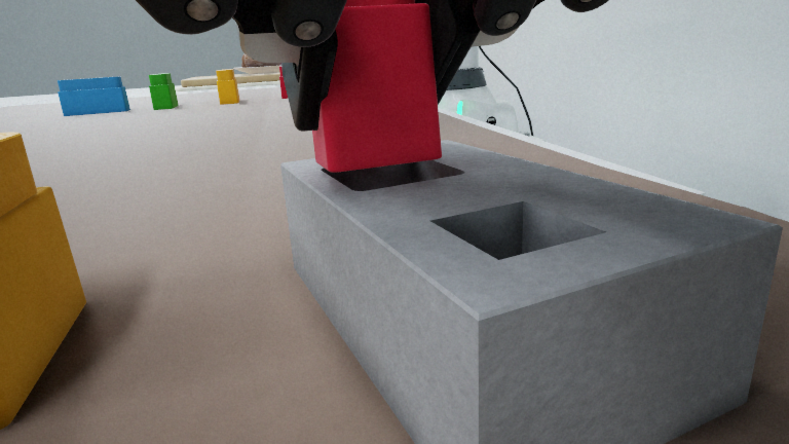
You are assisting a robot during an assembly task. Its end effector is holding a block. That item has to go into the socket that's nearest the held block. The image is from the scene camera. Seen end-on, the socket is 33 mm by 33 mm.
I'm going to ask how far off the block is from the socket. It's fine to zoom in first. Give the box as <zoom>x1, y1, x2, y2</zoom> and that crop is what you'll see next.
<zoom>230, 0, 510, 280</zoom>
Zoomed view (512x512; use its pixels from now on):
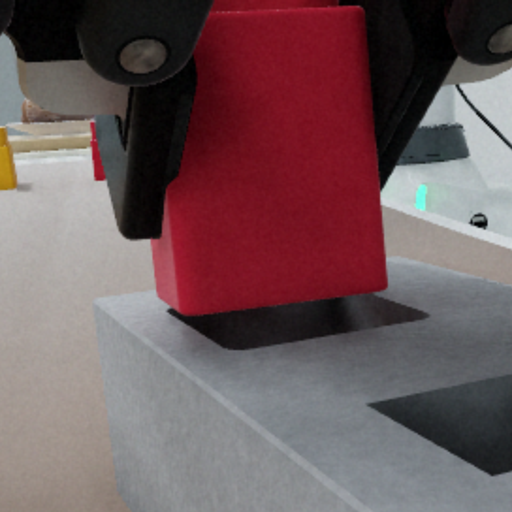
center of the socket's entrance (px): (292,312)
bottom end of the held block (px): (265,294)
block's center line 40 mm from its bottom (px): (237,19)
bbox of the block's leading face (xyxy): [155, 276, 394, 317]
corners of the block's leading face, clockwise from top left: (155,297), (330,276), (394,290), (183,317)
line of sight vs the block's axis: 84°
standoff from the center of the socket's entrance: 0.34 cm
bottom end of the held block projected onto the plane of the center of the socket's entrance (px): (267,315)
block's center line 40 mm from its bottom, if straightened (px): (246,14)

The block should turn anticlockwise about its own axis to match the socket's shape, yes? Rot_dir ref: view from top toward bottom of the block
yes

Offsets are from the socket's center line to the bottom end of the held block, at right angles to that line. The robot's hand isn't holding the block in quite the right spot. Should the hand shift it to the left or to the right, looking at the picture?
It should shift it to the right.

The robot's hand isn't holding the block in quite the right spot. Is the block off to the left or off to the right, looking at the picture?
It's off to the left.

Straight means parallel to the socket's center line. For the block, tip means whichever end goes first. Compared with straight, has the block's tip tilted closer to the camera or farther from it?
Closer to the camera.

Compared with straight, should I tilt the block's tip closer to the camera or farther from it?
Farther from the camera.

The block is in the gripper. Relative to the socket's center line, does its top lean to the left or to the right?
left

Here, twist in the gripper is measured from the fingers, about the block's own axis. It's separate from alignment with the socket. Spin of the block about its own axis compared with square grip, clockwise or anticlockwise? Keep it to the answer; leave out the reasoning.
clockwise
